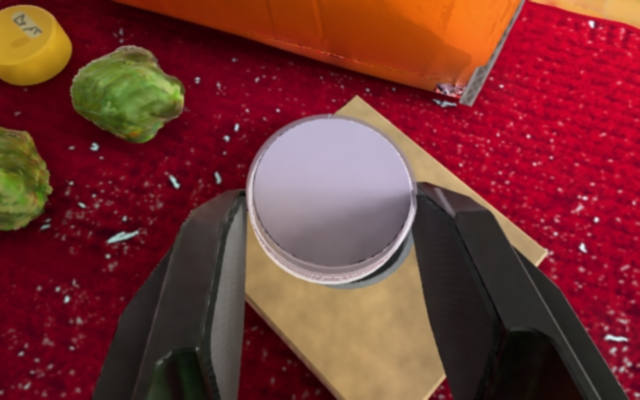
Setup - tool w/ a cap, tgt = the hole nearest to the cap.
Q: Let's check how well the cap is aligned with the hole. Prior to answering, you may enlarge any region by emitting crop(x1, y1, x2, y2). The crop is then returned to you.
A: crop(160, 60, 500, 400)
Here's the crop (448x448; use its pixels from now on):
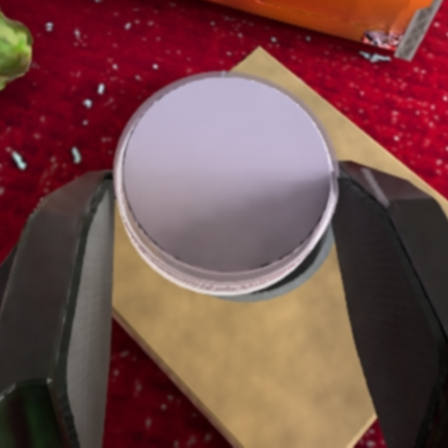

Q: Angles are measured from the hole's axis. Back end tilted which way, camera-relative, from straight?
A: Toward the camera.

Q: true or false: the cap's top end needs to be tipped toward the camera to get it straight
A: false

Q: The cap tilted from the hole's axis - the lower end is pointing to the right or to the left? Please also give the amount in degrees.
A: Left, 1 degree

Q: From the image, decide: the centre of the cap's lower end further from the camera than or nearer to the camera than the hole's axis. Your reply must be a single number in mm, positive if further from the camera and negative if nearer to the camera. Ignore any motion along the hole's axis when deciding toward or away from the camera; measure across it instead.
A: -9.2

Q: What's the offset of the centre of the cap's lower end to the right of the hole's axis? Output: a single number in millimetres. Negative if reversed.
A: -4.7

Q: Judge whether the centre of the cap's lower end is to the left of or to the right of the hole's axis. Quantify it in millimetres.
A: Left, 4.7 mm
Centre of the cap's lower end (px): x=222, y=194
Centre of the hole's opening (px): x=243, y=207
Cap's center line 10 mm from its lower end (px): x=226, y=175
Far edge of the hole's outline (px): x=255, y=131
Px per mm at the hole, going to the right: 4.2
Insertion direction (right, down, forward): [-0.03, 0.39, 0.92]
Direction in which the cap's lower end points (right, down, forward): [-0.04, 0.34, 0.94]
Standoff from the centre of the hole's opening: 28.2 mm
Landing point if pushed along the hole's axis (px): x=217, y=240
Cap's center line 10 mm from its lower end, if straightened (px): x=225, y=172
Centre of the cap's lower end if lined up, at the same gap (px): x=254, y=155
